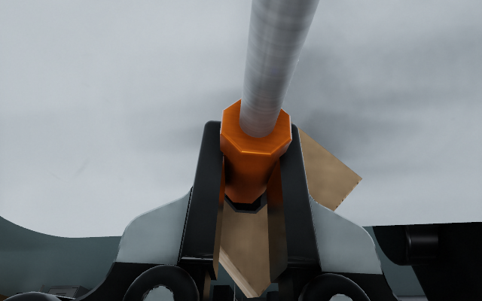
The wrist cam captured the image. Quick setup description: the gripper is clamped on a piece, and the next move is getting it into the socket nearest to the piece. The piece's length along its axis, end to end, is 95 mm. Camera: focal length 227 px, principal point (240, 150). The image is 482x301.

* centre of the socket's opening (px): (246, 190)
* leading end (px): (243, 182)
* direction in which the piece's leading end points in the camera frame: [-0.07, 0.46, 0.88]
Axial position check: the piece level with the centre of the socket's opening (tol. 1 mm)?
no
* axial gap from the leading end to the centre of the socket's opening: 9.9 mm
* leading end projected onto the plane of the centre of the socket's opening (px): (240, 193)
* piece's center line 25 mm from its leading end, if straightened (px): (251, 145)
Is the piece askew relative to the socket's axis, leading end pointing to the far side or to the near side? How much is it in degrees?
6 degrees to the far side
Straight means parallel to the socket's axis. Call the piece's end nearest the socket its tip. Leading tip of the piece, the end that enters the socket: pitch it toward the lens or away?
Toward the lens
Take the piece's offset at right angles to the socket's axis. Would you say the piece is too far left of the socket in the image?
Yes
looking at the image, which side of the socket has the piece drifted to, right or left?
left
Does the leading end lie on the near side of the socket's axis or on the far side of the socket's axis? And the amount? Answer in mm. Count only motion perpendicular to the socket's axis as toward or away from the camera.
1.9 mm to the near side
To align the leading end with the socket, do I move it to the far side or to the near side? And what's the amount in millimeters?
1.9 mm to the far side
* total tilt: 6 degrees
